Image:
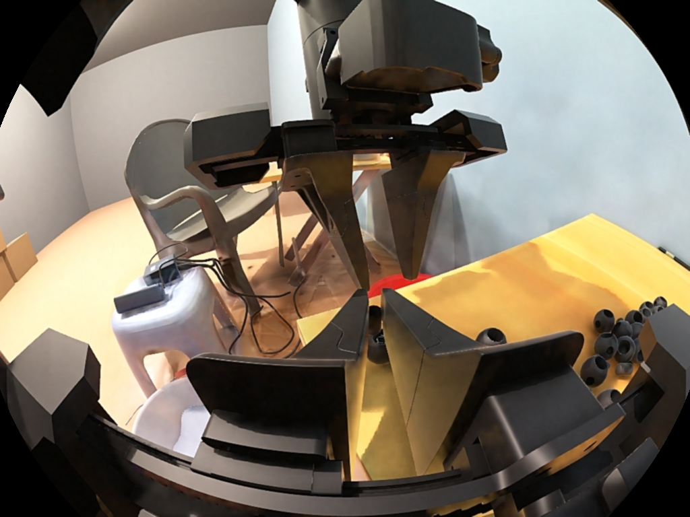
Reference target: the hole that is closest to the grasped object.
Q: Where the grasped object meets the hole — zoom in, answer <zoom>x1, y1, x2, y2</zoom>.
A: <zoom>320, 280, 420, 380</zoom>
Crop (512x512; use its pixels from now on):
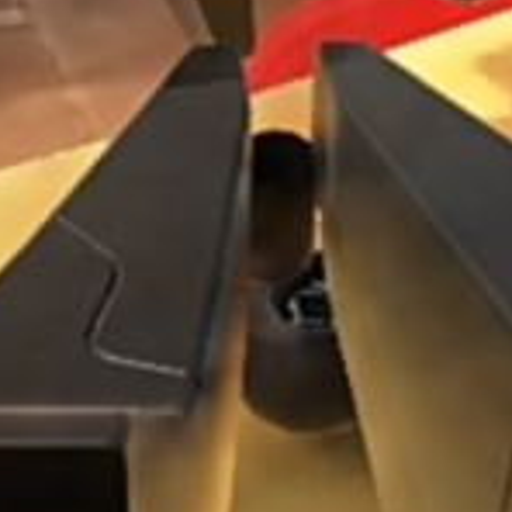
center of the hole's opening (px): [318, 291]
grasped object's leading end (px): [271, 255]
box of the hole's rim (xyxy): [269, 255, 367, 328]
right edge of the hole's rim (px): [368, 293]
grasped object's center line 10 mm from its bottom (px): [275, 178]
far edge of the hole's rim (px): [320, 255]
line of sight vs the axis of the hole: 43°
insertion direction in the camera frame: [0.04, 0.87, 0.50]
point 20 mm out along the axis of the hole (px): [331, 126]
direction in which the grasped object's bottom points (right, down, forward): [0.04, 0.85, 0.53]
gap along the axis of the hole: 0.26 cm
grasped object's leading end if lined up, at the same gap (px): [320, 272]
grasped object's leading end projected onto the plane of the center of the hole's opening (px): [270, 274]
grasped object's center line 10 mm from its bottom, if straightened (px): [275, 175]
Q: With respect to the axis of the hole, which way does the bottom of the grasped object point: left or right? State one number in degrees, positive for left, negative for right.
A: 0
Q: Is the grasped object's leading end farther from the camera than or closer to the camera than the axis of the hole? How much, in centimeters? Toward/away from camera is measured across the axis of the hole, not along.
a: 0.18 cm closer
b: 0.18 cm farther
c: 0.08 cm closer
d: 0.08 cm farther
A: b
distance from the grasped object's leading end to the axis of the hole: 0.49 cm
